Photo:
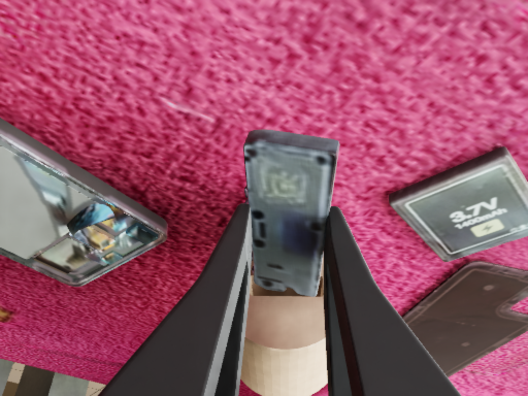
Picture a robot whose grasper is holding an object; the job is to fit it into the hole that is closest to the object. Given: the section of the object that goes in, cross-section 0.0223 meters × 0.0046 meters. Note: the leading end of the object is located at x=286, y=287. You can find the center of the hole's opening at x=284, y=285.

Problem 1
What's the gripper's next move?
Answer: Roll the object 13° anticlockwise, as seen from its back end. Move the object 3.0 mm away from the viewer. Then push it straight in.

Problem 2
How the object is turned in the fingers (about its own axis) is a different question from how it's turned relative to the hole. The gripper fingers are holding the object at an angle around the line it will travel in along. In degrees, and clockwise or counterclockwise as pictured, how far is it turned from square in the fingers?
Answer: 11 degrees, clockwise

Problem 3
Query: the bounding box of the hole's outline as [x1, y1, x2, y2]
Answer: [247, 275, 323, 296]

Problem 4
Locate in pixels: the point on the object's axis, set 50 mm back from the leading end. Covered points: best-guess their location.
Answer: x=287, y=185

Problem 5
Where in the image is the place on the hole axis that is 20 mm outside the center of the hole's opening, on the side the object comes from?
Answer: x=284, y=253

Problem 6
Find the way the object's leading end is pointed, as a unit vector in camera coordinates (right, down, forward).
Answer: [0.02, 0.65, 0.76]

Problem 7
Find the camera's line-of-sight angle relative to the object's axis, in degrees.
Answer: 30°

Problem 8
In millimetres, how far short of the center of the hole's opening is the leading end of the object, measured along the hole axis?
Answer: 4.1 mm

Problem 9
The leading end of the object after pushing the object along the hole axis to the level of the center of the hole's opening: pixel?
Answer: x=286, y=293

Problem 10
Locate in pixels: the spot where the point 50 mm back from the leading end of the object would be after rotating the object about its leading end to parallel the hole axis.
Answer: x=286, y=187

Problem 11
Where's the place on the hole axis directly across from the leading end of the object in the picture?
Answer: x=284, y=279
